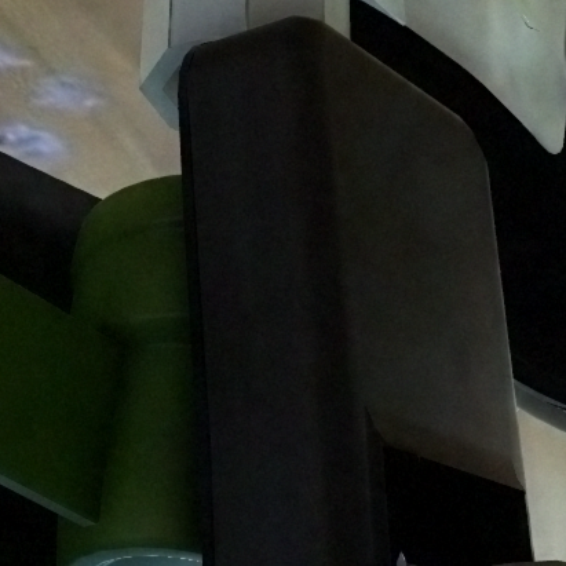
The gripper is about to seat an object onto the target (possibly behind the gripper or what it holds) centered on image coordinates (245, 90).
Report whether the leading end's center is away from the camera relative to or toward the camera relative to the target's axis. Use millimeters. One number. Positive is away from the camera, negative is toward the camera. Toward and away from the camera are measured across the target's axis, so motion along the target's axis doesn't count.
0.7
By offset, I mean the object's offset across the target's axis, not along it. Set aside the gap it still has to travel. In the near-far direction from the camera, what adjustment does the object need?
Move it nearer the camera.
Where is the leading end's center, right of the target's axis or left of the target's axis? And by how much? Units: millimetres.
Left, 0.3 mm
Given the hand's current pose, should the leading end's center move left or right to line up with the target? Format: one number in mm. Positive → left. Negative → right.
-0.3
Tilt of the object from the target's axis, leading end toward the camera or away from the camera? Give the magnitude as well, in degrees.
Away, 2°
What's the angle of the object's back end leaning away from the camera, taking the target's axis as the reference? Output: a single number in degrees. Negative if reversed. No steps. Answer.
-2
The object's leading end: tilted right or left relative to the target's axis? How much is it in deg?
Right, 9°
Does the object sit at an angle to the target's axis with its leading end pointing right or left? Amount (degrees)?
Right, 9°
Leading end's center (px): (239, 256)
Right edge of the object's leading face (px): (398, 278)
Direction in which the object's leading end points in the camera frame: [0.12, -0.78, 0.61]
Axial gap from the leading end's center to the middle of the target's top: 10.8 mm
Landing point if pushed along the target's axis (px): (240, 97)
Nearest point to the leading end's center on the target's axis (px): (244, 250)
